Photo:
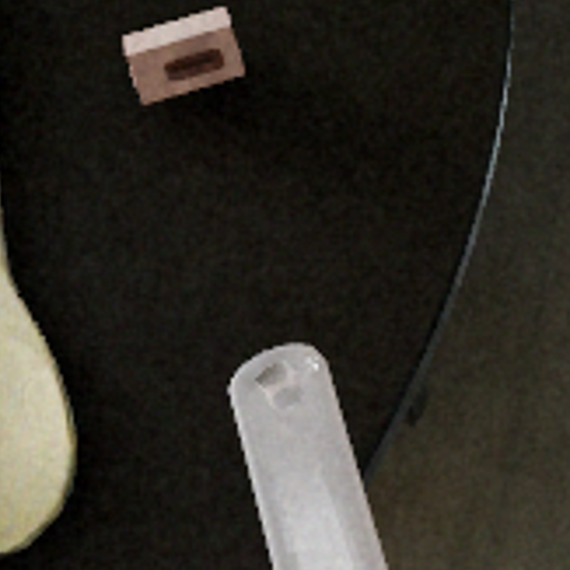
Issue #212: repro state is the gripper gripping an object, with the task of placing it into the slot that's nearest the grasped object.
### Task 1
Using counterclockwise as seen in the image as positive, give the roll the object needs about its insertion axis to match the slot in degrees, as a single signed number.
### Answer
-8
